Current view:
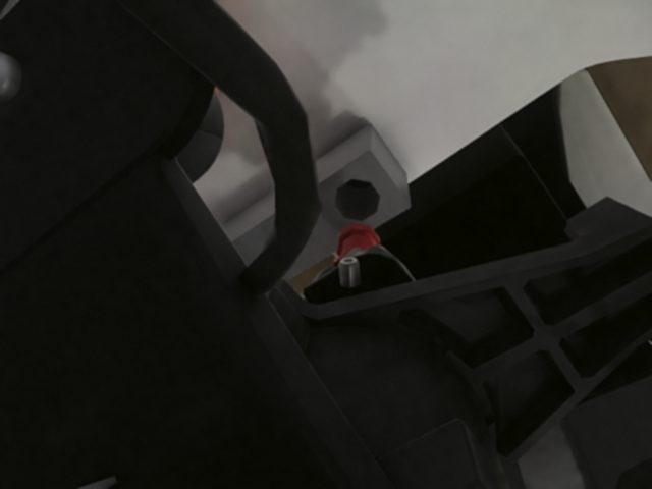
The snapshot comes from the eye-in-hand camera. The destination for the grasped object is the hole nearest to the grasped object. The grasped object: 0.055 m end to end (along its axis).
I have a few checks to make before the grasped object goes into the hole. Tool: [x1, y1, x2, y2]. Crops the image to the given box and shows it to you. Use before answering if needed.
[280, 160, 410, 290]
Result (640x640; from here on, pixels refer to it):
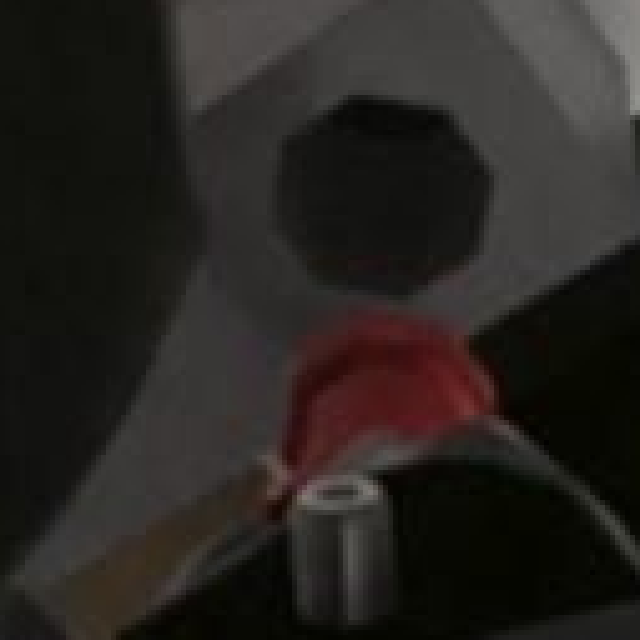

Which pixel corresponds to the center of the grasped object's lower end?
x=387, y=404

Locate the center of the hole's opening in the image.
x=381, y=199

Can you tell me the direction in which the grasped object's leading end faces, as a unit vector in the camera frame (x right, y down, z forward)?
[0.09, -0.33, 0.94]

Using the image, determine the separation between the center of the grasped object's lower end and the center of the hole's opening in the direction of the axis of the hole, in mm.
20

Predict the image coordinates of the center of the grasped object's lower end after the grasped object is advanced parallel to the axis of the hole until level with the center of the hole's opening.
x=394, y=306

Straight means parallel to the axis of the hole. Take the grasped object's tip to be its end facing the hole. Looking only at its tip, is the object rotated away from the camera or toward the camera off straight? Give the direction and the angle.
Away from the camera, 10.6°

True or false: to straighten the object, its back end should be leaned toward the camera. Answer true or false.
false

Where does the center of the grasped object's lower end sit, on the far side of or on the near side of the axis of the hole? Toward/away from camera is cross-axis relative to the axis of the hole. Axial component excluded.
far side

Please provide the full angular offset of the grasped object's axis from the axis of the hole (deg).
10.6
